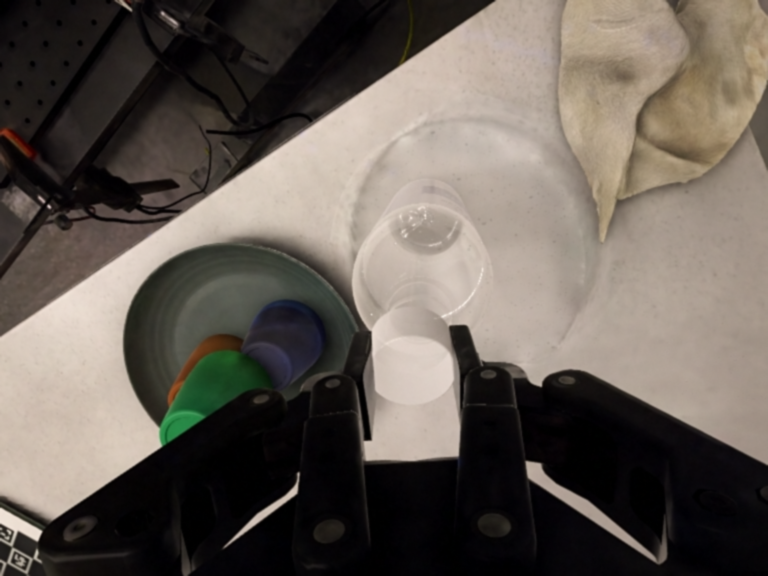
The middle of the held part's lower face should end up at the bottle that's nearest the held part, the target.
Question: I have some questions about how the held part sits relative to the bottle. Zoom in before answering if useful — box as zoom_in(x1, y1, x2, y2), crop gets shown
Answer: zoom_in(340, 220, 530, 410)
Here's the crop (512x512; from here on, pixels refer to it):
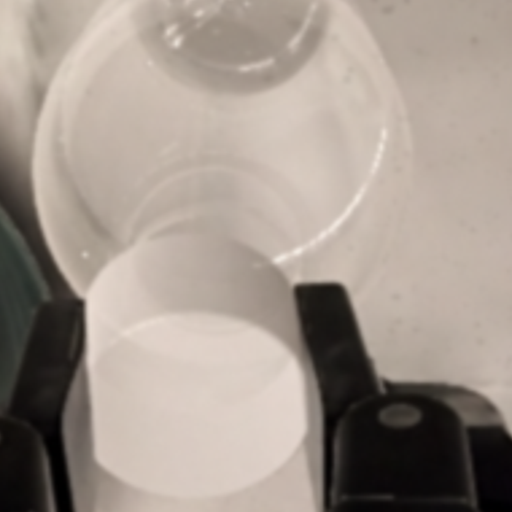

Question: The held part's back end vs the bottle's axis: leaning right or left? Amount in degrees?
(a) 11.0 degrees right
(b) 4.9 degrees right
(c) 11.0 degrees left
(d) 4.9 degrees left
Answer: b

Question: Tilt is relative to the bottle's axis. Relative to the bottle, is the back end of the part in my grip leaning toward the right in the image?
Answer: Yes

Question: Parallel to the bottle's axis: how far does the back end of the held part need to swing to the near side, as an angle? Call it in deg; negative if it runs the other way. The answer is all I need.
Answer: +12.5

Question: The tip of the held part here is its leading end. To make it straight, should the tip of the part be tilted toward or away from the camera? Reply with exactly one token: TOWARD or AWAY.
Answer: AWAY

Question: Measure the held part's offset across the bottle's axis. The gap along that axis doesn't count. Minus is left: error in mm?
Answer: -2.6 mm

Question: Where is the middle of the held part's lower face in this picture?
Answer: (190, 326)

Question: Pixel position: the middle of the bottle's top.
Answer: (214, 258)

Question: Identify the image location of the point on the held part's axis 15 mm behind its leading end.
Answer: (193, 397)

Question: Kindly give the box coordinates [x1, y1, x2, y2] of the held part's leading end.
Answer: [80, 233, 300, 412]

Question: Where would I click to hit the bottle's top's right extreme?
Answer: (323, 269)

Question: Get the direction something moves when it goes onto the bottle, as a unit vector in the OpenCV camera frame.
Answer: [0.09, -0.29, 0.95]

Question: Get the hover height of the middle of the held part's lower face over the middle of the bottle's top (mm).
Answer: 26.9 mm

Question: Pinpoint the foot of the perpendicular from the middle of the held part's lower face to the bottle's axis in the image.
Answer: (209, 327)

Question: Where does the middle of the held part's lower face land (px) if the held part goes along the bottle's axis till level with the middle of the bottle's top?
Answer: (197, 257)
